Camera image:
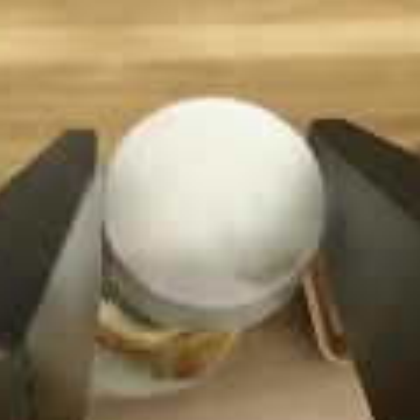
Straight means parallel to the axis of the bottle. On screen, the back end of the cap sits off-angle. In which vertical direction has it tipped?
Up
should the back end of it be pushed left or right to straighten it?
right
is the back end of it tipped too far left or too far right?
left
